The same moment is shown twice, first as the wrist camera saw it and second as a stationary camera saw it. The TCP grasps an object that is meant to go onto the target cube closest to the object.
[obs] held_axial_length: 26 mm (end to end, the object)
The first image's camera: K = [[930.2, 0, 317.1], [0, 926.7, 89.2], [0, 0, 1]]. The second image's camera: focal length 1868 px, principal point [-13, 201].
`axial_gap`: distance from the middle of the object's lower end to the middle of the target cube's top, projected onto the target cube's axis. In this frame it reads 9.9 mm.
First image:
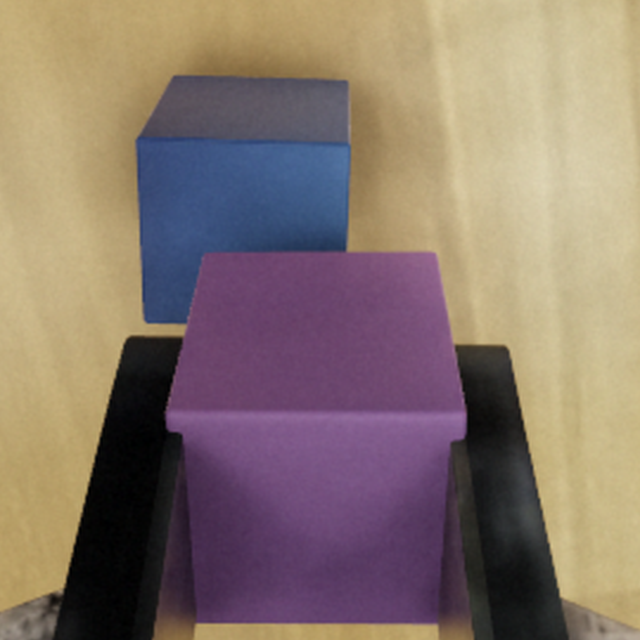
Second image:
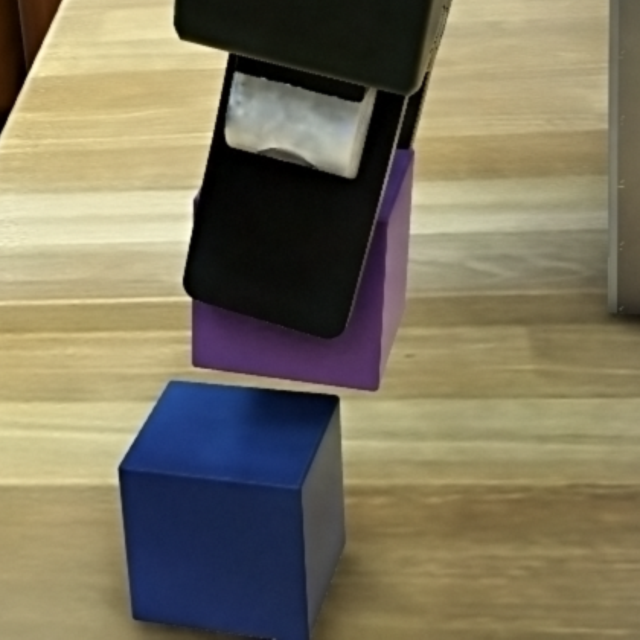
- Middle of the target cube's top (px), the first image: [242, 238]
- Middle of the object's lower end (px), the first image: [321, 344]
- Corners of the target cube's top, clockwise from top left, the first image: [133, 136], [352, 143], [345, 333], [140, 326]
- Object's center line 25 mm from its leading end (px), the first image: [317, 522]
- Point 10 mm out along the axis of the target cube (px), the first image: [233, 279]
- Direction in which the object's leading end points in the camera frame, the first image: [0.02, -0.38, 0.92]
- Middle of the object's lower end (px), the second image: [300, 338]
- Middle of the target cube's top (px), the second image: [230, 429]
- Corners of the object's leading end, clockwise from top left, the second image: [231, 288], [405, 309], [378, 394], [190, 368]
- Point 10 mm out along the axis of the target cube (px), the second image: [226, 366]
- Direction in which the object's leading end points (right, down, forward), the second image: [0.04, 0.91, 0.40]
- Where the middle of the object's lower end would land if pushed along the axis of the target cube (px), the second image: [303, 399]
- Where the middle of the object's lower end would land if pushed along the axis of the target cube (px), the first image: [323, 298]
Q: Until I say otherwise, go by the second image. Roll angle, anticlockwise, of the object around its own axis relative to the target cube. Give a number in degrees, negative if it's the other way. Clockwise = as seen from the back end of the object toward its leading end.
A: 2.2
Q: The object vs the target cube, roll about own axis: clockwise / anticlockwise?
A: Anticlockwise
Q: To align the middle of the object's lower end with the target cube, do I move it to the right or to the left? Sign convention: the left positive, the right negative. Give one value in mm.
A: 10.4
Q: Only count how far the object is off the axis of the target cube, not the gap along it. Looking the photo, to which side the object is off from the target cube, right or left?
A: Right
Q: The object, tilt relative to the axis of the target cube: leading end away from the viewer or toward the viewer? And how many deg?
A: Away, 0.7 degrees
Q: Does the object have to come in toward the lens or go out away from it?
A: in
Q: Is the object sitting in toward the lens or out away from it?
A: out
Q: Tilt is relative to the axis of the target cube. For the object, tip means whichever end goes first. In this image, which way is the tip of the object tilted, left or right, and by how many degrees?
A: Left, 4.3 degrees
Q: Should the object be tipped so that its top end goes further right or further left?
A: left
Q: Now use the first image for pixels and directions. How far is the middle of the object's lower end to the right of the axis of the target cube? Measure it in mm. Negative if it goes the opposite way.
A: 10.7
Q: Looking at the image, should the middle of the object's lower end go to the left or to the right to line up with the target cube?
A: Left
